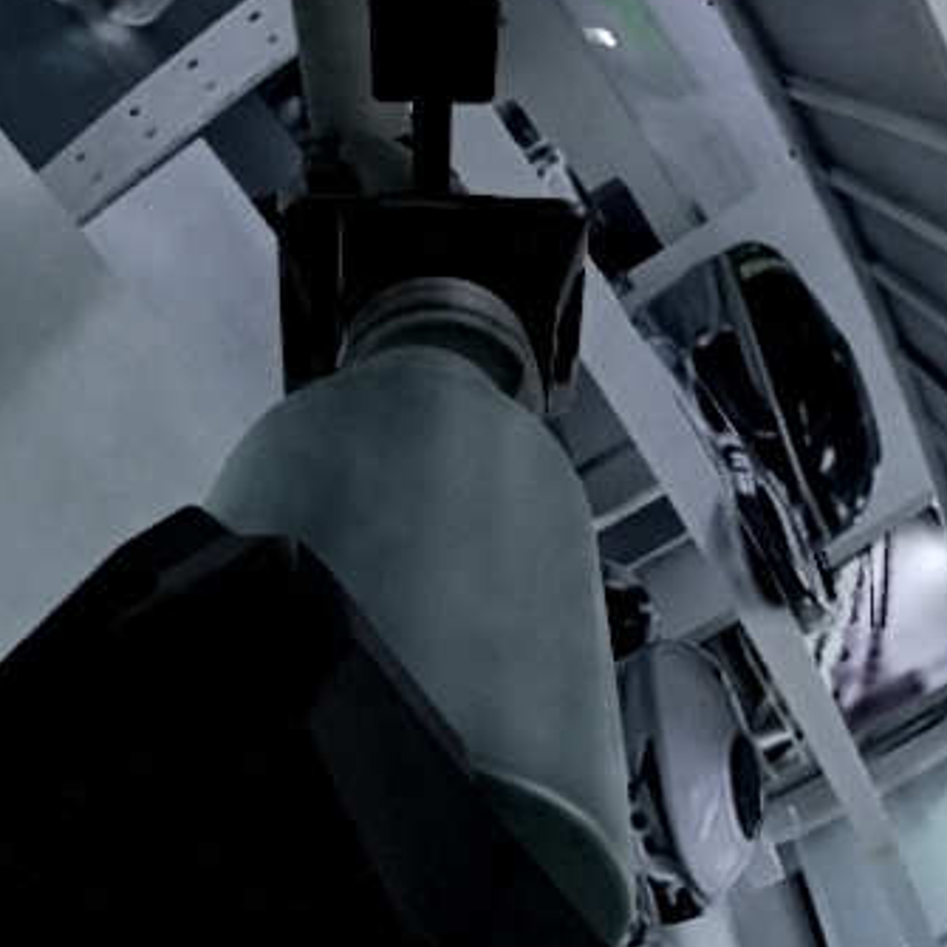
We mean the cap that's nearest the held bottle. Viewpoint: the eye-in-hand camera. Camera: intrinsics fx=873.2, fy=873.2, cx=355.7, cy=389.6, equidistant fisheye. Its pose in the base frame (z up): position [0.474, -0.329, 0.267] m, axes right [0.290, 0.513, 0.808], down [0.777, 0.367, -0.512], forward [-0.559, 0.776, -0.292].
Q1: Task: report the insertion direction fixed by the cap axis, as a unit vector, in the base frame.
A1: [-0.80, 0.60, 0.00]
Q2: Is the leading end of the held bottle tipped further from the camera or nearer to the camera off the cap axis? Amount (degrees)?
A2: 2° nearer
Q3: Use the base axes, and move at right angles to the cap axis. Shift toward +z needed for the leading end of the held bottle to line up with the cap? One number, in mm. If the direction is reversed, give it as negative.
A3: 4
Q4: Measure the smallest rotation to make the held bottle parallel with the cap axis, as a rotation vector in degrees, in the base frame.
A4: [-3, -3, 0]
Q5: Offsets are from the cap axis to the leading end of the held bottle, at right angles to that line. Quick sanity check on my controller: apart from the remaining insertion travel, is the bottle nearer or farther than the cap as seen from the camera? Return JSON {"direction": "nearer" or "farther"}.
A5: {"direction": "farther"}
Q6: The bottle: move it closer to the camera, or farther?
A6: Closer
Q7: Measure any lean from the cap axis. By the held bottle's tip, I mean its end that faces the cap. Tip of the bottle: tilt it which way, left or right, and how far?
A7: 4° to the left
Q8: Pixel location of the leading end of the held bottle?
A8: (419, 429)
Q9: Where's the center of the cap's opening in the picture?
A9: (437, 413)
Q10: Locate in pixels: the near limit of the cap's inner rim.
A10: (437, 318)
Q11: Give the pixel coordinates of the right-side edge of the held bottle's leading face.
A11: (510, 432)
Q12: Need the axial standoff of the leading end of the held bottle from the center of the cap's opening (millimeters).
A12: 5
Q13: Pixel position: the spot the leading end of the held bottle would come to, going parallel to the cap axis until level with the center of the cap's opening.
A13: (419, 419)
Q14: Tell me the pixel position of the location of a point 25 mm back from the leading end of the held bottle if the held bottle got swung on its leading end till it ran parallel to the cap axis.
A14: (418, 483)
